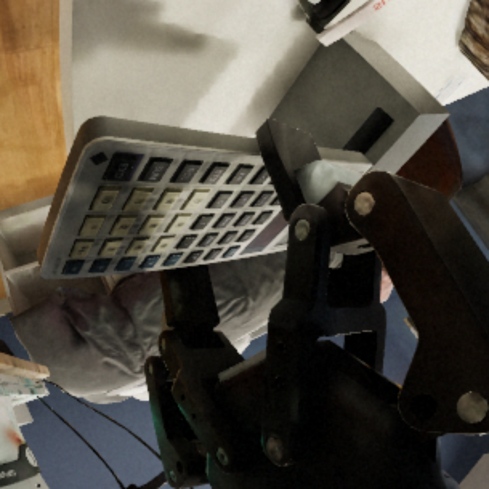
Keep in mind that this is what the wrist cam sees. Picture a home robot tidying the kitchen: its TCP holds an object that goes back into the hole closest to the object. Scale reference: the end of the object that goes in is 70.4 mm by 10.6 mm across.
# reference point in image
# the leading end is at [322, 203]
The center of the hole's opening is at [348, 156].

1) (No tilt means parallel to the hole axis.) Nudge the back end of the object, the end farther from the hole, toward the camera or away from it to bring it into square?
Away from it
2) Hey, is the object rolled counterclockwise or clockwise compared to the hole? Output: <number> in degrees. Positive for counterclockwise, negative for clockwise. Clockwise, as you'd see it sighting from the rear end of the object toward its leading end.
+0.8
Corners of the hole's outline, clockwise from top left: [378, 104], [394, 120], [320, 202], [308, 187]
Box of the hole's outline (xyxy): [308, 104, 394, 202]
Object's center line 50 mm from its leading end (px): [254, 209]
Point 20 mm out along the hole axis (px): [330, 160]
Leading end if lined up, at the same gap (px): [312, 164]
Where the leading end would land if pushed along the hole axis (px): [357, 191]
